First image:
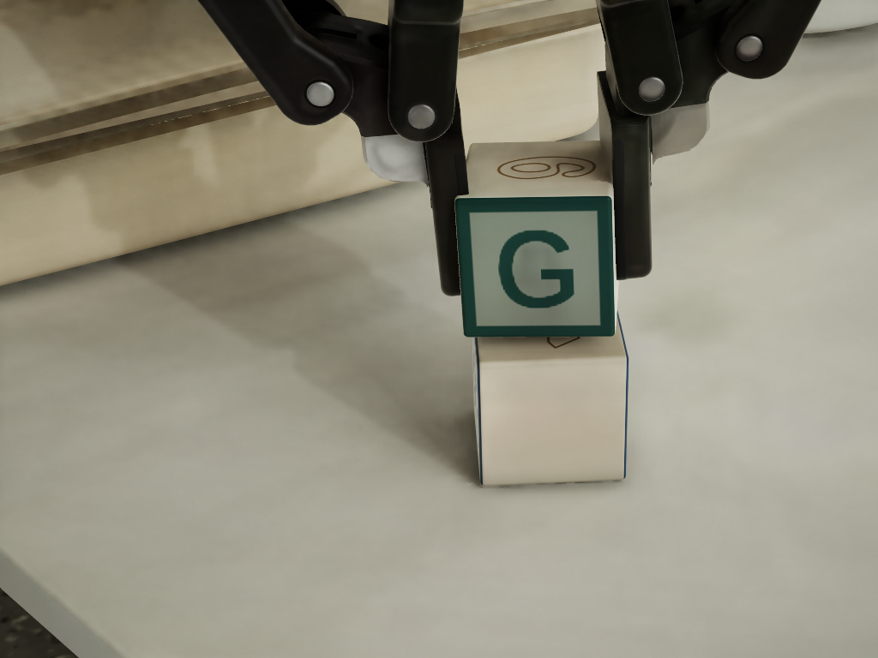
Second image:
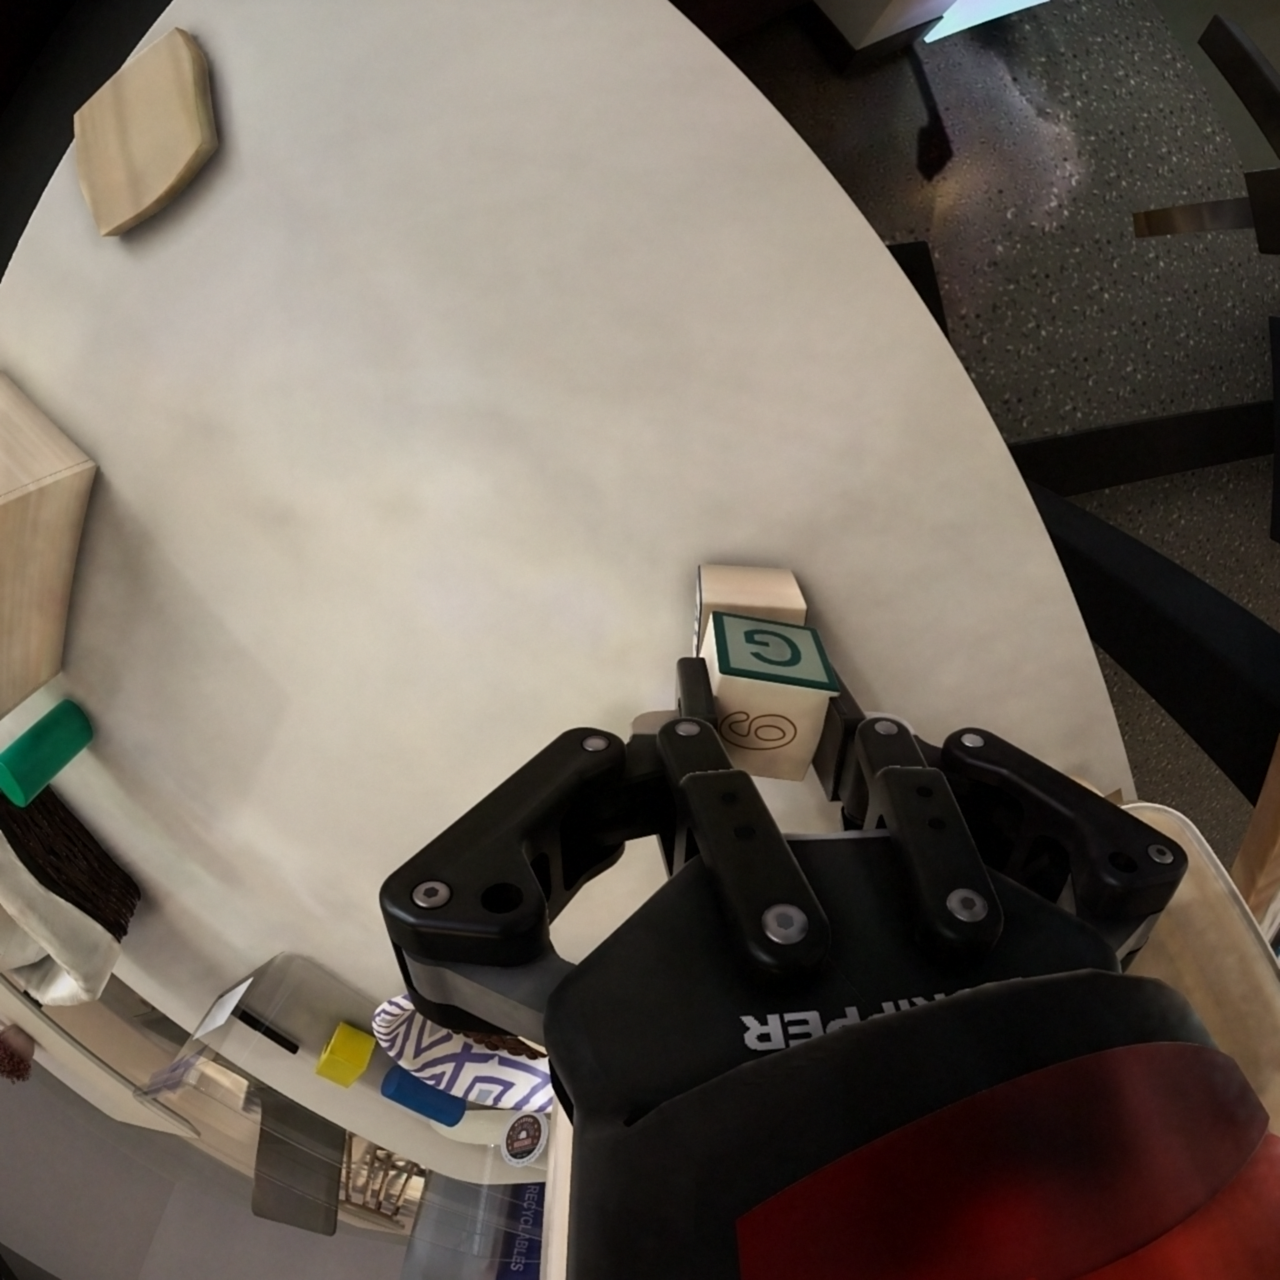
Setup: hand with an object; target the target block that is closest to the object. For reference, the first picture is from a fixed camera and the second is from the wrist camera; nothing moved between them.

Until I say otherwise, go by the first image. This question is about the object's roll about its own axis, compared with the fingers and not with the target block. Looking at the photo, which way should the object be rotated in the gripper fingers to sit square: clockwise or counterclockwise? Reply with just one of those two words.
counterclockwise
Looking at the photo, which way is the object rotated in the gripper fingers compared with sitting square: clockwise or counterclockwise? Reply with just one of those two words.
clockwise
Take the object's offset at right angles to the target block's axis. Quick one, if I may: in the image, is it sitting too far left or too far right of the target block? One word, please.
left
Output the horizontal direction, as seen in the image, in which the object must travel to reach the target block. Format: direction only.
right
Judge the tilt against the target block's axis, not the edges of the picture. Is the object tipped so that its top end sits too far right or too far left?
left
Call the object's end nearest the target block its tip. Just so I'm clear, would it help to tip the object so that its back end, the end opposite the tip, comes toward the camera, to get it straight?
Yes
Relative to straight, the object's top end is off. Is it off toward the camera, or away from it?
away
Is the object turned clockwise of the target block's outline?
Yes.
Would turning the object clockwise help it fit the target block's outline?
No.
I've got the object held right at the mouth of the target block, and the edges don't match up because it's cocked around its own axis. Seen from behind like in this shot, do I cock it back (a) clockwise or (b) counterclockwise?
b
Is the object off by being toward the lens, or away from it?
Away from the lens, 2 mm.
